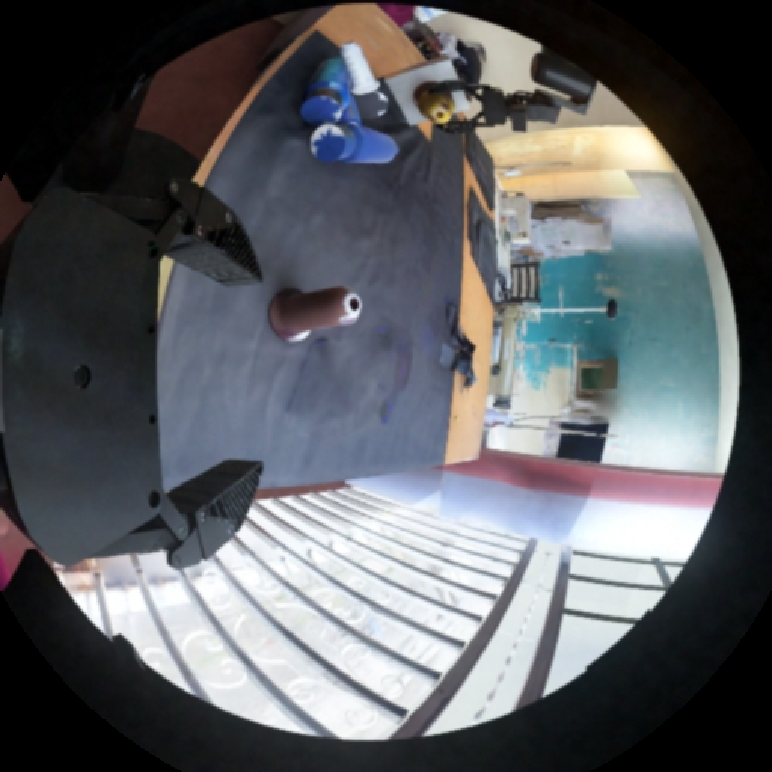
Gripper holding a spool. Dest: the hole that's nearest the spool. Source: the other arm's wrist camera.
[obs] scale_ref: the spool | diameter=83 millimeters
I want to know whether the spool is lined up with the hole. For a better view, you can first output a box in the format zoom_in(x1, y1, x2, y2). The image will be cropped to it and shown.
zoom_in(350, 30, 510, 190)
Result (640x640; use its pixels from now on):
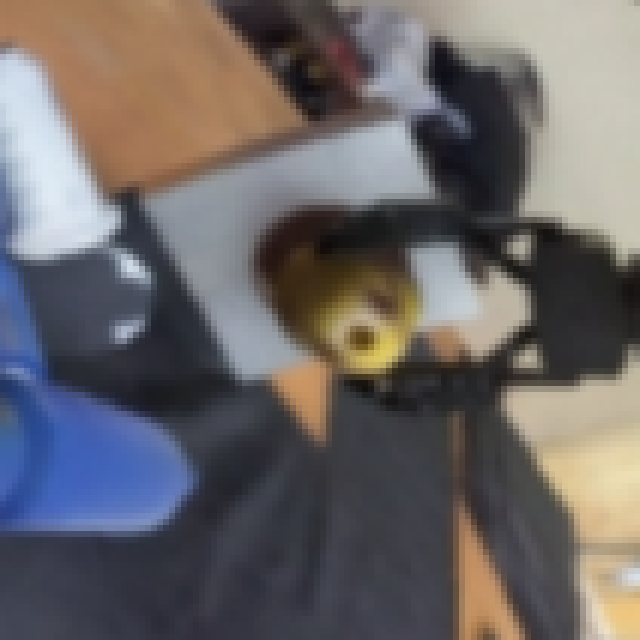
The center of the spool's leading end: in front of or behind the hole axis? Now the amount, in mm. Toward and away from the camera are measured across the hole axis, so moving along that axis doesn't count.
Unclear from this view: probably between 9.0 mm behind and 27.0 mm behind. I'd look again from closer, or from another side.
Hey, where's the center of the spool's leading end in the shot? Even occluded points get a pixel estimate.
(346, 300)
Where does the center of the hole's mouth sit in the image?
(331, 270)
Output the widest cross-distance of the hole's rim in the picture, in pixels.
145 px
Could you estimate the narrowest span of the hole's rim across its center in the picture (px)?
119 px
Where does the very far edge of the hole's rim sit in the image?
(350, 328)
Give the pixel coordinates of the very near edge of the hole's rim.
(311, 210)
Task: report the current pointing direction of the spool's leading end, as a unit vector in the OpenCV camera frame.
[0.05, -0.92, 0.39]
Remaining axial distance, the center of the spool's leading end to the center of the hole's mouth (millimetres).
Hard to tell from this far: probably 0 to 49 mm. A closer look would settle it.
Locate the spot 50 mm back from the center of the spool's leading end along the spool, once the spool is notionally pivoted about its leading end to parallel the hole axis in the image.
(354, 327)
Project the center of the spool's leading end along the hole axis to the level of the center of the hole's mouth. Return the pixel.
(341, 285)
